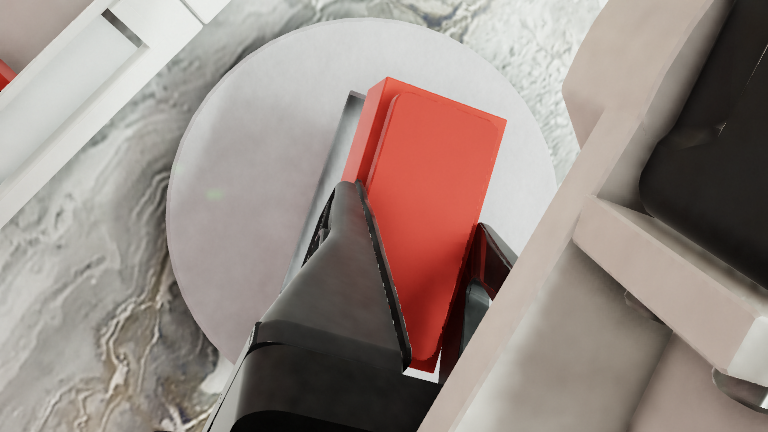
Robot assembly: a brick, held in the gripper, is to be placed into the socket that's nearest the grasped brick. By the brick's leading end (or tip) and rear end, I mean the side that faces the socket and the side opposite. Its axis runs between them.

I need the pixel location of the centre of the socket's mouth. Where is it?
[369, 219]
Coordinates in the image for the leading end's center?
[390, 224]
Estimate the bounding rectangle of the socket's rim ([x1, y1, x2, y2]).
[274, 89, 463, 344]
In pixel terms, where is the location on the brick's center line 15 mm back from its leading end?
[405, 225]
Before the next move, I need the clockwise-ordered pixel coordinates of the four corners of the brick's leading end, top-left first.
[368, 88], [479, 128], [411, 359], [295, 327]
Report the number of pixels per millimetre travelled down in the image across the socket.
3.3
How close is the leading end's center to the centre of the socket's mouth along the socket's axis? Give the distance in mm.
Can't tell exactly when looking along the axis: about 9 to 33 mm. A side view would settle it.
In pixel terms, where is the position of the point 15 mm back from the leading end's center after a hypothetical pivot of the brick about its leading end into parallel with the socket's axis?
[399, 231]
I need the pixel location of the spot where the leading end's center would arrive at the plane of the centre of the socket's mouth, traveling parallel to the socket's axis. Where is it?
[374, 214]
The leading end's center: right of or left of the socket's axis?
right
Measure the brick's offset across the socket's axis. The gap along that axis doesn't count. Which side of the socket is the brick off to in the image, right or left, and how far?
Right, 2 mm
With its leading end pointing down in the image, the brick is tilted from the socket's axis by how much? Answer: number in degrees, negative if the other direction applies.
+5
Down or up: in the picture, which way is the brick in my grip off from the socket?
up
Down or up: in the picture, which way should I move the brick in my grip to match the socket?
down
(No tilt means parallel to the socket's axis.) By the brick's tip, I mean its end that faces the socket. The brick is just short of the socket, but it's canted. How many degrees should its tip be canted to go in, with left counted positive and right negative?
-6°
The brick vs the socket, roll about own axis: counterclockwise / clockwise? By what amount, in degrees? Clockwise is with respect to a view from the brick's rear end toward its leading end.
1° counterclockwise
